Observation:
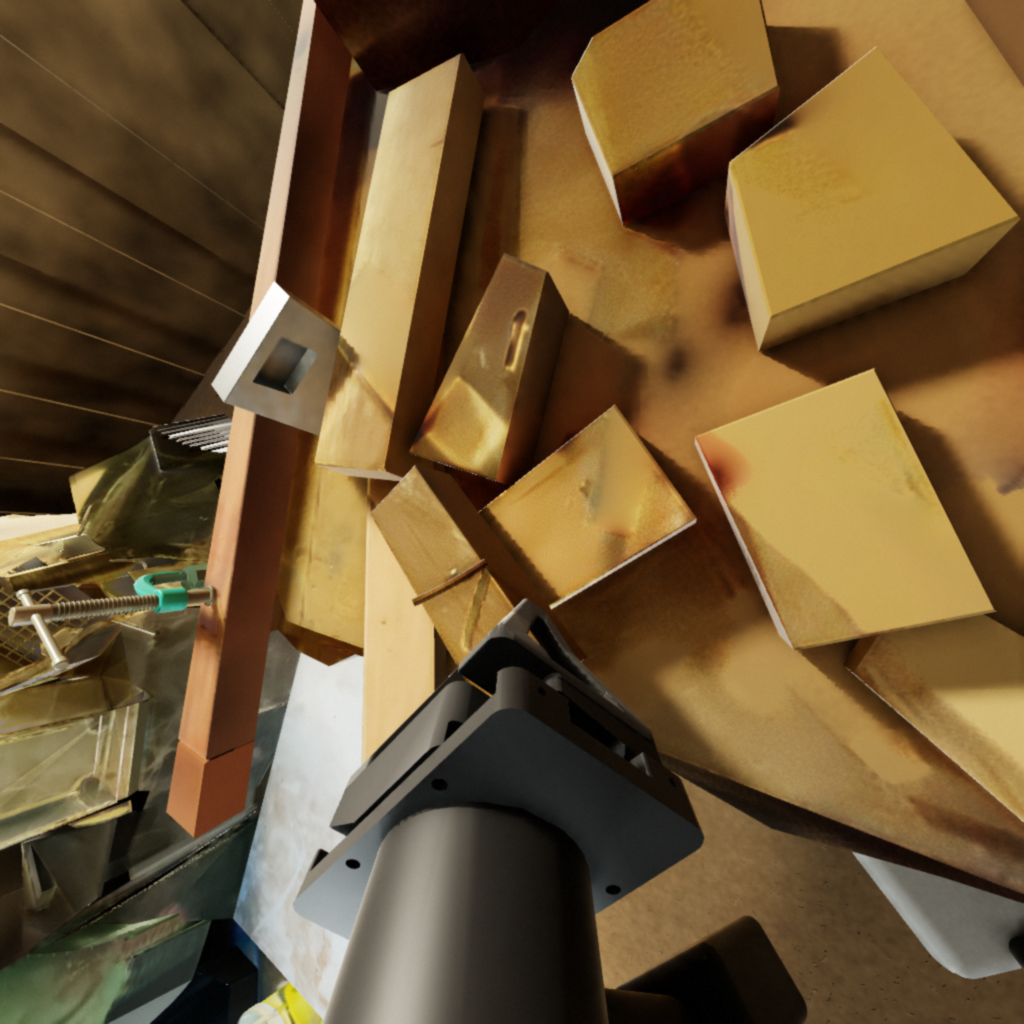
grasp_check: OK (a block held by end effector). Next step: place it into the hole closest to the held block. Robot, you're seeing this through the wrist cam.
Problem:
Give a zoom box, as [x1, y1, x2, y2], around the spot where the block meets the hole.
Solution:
[60, 180, 610, 730]
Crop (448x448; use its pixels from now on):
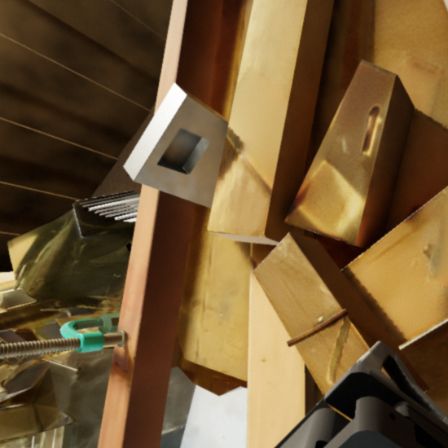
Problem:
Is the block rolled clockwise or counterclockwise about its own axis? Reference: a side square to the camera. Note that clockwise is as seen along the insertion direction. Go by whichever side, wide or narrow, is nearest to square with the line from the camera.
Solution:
Counterclockwise
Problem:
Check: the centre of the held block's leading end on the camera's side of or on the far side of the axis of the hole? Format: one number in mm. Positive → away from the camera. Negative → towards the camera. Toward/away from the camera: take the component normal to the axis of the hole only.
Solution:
-10.9
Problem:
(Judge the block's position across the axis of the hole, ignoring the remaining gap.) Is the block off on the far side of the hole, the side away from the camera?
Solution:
No
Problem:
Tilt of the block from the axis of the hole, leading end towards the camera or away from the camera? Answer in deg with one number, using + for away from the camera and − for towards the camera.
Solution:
2
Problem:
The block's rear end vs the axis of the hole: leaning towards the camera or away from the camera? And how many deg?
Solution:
2° towards
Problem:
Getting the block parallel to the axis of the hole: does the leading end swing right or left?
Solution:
Left
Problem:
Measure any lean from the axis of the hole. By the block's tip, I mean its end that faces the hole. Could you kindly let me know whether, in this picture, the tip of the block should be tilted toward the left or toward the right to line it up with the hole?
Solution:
The tip should be tilted toward the left.
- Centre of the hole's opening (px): (184, 152)
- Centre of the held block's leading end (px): (285, 254)
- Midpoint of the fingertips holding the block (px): (362, 372)
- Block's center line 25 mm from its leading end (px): (300, 278)
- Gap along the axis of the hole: 182.1 mm
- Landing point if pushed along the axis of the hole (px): (183, 140)
